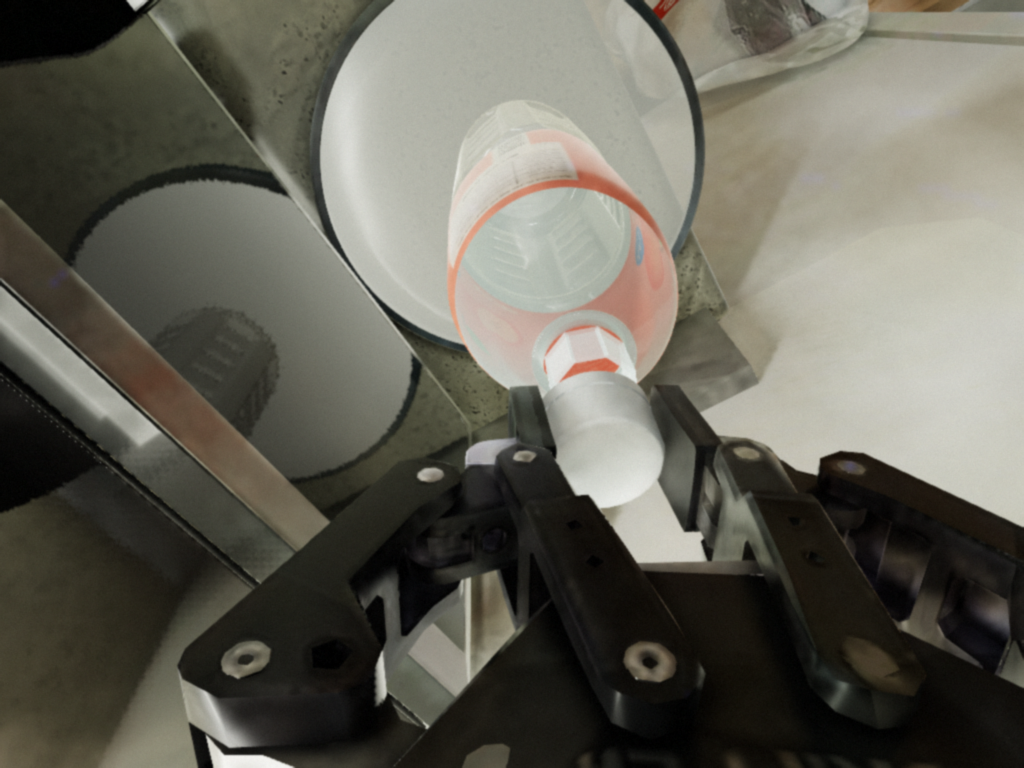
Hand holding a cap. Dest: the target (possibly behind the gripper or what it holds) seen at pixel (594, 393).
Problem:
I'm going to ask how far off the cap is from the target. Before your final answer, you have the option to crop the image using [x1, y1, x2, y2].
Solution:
[480, 300, 670, 490]
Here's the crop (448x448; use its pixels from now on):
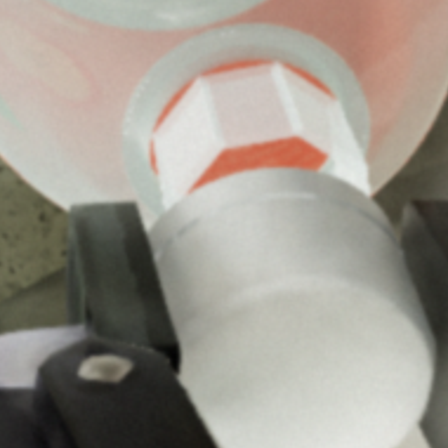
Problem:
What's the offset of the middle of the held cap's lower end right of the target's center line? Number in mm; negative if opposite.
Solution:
-2.5
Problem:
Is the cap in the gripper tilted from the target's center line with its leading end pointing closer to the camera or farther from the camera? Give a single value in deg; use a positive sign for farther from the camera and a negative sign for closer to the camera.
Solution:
-6
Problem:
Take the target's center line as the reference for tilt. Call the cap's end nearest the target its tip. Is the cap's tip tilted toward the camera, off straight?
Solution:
Yes.
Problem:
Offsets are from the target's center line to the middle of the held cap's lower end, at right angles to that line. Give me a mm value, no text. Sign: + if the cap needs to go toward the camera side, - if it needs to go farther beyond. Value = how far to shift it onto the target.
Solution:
1.7
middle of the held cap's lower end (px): (263, 276)
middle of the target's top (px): (269, 220)
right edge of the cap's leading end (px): (396, 239)
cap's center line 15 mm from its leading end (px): (288, 364)
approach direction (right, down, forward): [-0.04, -0.50, 0.86]
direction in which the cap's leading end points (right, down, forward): [-0.07, -0.58, 0.81]
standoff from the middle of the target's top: 8.6 mm
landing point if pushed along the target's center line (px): (253, 237)
